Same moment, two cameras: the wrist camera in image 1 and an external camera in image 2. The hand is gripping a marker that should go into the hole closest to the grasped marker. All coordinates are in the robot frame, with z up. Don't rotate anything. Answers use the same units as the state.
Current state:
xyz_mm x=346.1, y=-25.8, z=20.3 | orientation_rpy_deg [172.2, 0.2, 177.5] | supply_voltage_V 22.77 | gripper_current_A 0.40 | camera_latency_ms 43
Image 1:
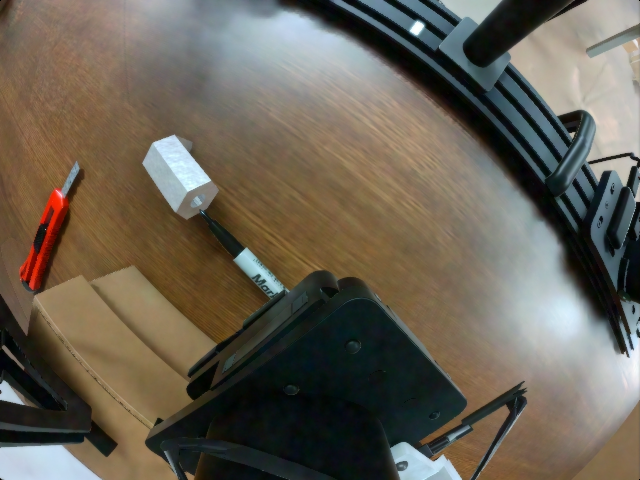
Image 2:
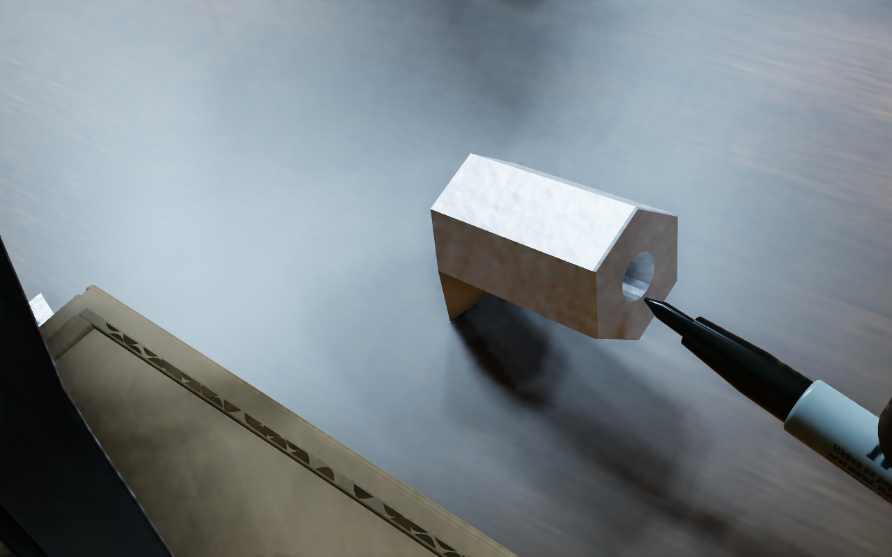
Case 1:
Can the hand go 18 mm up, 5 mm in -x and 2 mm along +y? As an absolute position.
x=341.1, y=-23.8, z=38.3
